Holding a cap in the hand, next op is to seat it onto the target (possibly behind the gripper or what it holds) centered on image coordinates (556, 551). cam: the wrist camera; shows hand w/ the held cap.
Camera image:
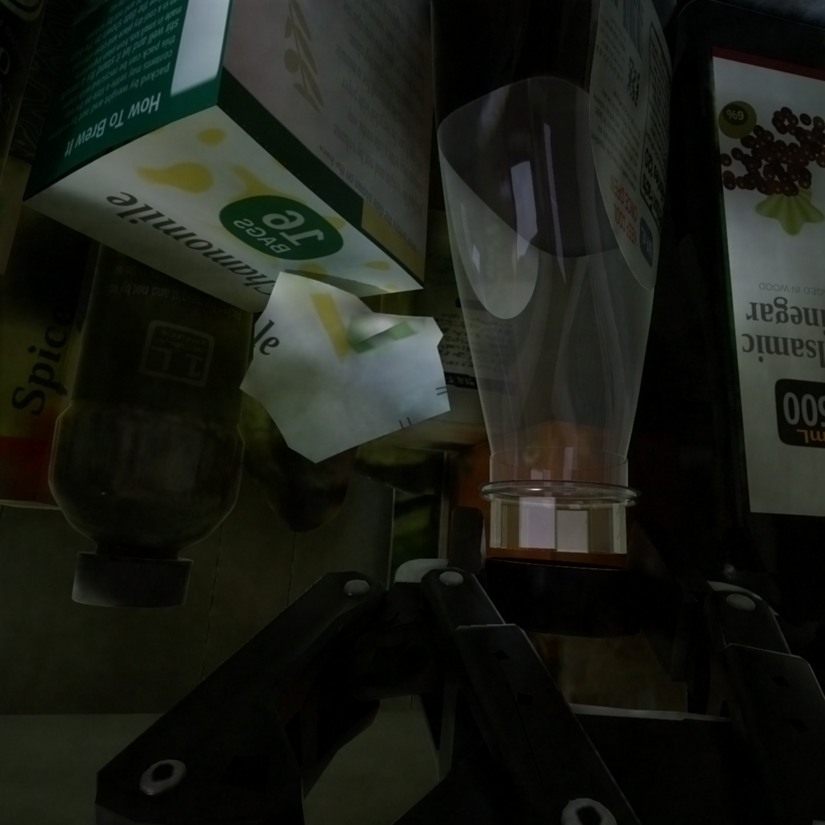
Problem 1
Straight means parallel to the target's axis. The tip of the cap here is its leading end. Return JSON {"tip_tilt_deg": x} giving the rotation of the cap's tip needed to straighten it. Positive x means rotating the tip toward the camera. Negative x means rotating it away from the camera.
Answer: {"tip_tilt_deg": -3}

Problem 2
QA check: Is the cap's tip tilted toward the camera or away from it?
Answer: The tip is tilted 3° toward the camera.

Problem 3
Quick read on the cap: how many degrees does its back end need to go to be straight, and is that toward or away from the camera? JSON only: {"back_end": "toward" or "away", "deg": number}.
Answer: {"back_end": "toward", "deg": 3}
